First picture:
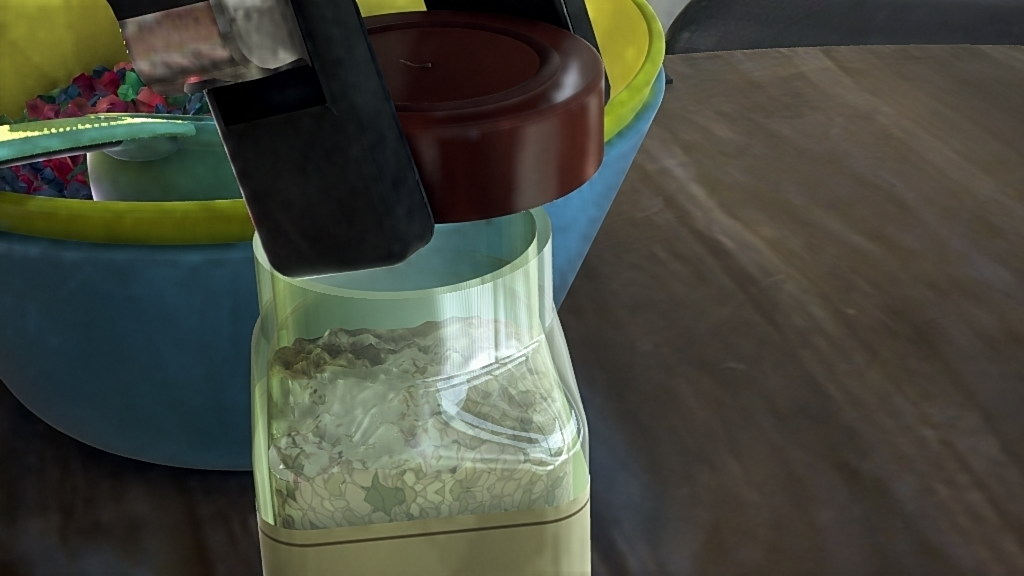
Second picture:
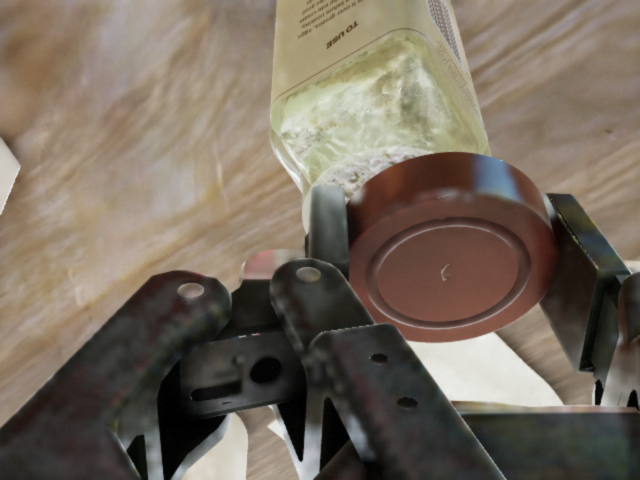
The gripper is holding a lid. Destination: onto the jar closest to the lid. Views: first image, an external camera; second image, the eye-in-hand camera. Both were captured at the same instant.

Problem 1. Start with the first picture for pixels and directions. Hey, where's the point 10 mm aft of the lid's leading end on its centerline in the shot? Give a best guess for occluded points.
(429, 81)
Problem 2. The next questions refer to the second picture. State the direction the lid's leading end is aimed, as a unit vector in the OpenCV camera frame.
[-0.01, -0.71, 0.70]
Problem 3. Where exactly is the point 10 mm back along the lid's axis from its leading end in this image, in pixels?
(445, 268)
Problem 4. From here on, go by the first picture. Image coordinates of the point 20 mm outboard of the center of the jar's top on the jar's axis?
(393, 84)
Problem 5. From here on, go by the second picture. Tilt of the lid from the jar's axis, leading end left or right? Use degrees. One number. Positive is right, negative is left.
0
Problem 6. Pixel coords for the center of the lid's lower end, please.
(440, 233)
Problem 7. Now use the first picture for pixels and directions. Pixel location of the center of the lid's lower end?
(433, 153)
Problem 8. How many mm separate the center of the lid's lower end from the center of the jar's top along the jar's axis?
6.7 mm
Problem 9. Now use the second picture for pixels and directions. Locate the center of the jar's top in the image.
(389, 215)
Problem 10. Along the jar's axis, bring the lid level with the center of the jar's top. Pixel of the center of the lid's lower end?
(436, 212)
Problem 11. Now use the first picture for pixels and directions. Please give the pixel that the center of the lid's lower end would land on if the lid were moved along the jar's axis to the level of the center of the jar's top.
(435, 200)
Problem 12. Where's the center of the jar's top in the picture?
(402, 231)
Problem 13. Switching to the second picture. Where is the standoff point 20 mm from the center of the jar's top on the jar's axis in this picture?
(396, 283)
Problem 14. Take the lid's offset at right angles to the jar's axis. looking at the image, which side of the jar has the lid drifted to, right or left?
right
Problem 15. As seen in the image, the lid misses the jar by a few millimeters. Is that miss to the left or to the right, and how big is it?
To the right, 10.3 mm
